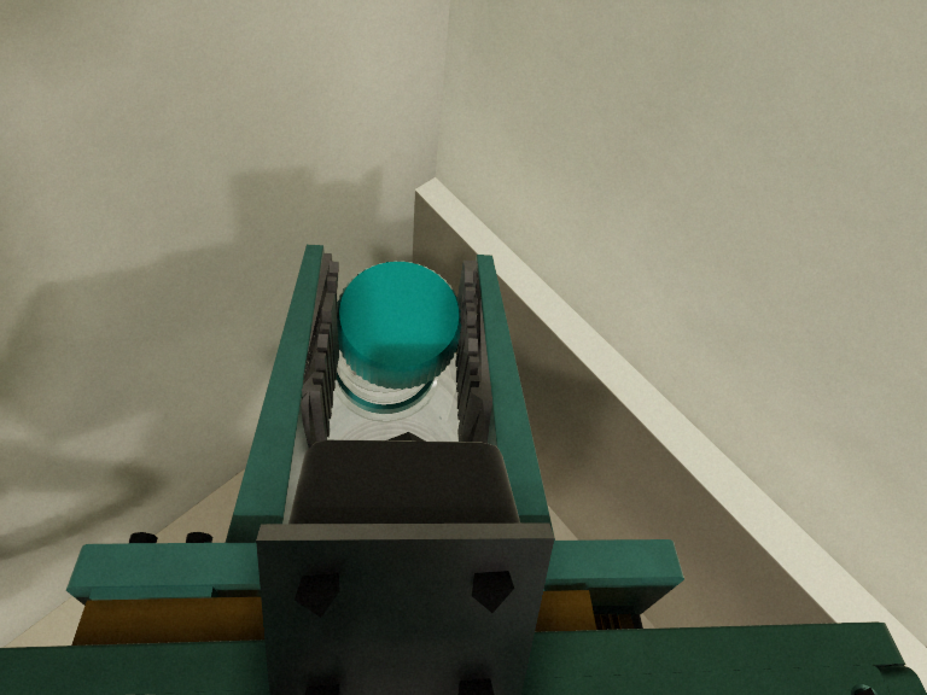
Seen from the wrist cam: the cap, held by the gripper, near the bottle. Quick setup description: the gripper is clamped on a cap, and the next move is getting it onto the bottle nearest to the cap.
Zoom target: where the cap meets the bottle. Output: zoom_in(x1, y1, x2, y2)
zoom_in(290, 220, 510, 440)
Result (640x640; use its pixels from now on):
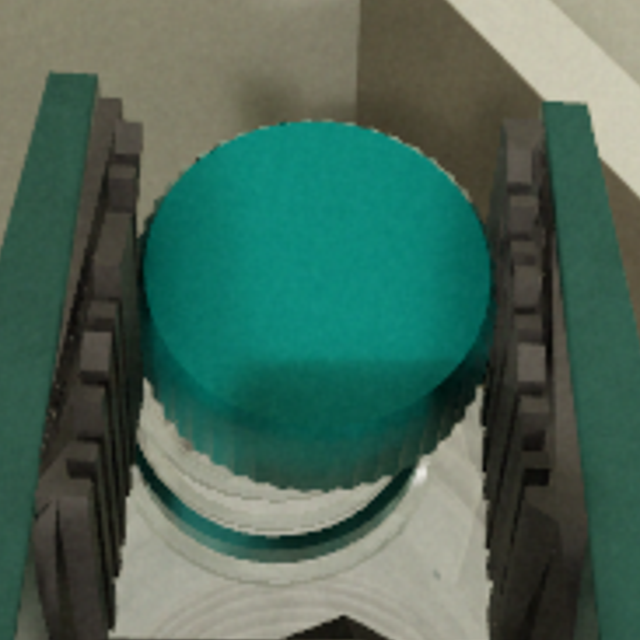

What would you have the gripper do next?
Move the cap 3.6 mm left. Then push it straight on.
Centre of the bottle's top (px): (276, 359)
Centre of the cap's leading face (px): (315, 329)
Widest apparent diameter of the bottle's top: 297 px
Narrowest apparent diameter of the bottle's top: 265 px
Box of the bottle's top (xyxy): [126, 233, 423, 499]
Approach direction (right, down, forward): [-0.10, 0.42, 0.90]
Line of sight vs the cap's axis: 26°
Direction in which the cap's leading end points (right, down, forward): [-0.13, 0.41, 0.90]
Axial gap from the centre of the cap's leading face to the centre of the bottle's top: 6.4 mm
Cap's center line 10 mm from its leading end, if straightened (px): (315, 277)
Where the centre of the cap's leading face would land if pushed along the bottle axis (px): (315, 359)
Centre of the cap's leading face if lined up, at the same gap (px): (275, 329)
